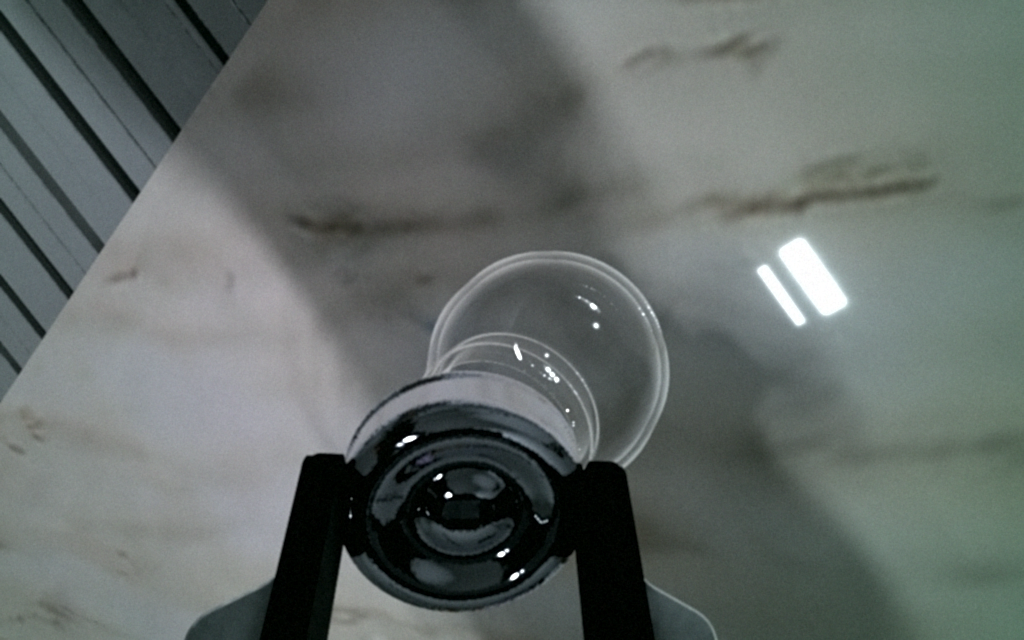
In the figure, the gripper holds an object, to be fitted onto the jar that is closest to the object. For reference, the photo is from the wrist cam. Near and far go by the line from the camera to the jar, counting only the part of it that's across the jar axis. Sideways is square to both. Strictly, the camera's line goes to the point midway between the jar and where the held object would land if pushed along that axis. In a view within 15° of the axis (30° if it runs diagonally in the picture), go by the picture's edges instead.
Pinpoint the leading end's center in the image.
[464, 476]
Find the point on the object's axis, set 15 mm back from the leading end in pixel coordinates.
[465, 521]
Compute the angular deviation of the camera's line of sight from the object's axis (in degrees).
34.9 degrees
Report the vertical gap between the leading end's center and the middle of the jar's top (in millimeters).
15.9 mm
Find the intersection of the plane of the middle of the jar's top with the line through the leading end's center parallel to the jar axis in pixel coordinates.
[490, 442]
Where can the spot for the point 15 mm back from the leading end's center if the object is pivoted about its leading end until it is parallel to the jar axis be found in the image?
[433, 517]
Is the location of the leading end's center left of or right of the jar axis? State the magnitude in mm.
left, 0.2 mm
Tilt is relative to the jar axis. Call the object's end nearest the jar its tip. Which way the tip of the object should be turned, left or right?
It should be turned to the right.
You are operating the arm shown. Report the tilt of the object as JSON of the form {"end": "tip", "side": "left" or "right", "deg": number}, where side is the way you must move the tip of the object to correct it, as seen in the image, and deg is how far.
{"end": "tip", "side": "right", "deg": 21.8}
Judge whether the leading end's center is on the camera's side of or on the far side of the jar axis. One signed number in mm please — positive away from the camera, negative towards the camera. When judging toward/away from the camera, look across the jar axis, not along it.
+0.1
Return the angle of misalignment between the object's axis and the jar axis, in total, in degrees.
25.4 degrees
